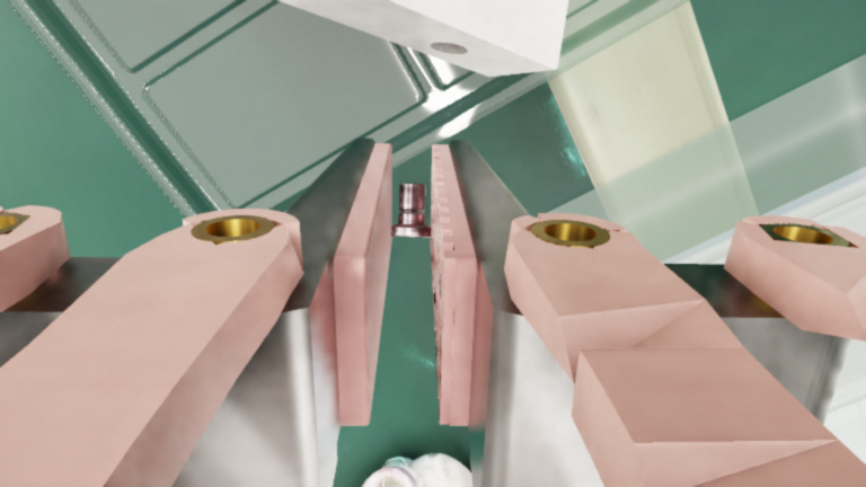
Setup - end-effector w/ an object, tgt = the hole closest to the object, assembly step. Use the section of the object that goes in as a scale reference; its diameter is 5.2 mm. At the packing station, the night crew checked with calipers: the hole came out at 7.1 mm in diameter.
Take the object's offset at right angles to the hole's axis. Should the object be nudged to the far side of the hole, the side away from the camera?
No
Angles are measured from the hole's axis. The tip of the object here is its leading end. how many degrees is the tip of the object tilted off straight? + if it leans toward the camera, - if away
-4.4°
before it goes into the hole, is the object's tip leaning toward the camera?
no
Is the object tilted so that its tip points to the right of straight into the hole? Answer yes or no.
no
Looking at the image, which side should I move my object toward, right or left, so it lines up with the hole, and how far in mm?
Right, 3 mm
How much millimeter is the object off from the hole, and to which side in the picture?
3 mm to the left
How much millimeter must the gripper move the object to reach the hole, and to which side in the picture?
3 mm to the right
